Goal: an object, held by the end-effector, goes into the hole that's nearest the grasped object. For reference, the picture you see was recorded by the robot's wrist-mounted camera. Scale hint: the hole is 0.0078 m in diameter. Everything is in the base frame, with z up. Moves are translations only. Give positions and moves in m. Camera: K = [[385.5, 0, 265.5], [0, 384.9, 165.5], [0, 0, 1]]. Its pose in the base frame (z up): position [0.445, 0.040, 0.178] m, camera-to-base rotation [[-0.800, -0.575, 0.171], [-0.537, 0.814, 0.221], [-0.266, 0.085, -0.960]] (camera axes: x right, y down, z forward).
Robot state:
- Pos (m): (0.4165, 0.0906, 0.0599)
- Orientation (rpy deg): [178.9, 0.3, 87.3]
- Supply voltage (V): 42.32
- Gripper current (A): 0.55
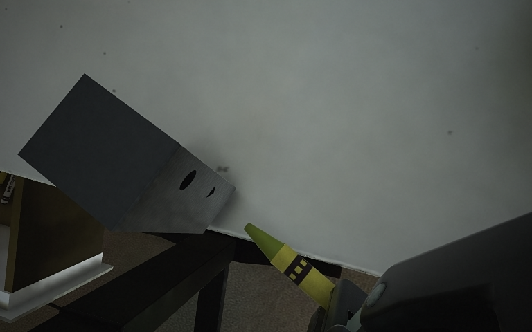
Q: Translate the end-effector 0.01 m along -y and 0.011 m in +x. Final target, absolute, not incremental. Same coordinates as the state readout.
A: (0.4275, 0.0806, 0.0599)
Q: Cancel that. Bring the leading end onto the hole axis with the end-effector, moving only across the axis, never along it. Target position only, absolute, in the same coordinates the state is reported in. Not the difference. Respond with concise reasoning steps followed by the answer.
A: Now at (0.4165, 0.0906, 0.0599)
Move by (0.0000, -0.0038, 0.0085)
x: 0.4165 + 0.0000 = 0.4165
y: 0.0906 - 0.0038 = 0.0868
z: 0.0599 + 0.0085 = 0.0684
=> (0.4165, 0.0868, 0.0684)
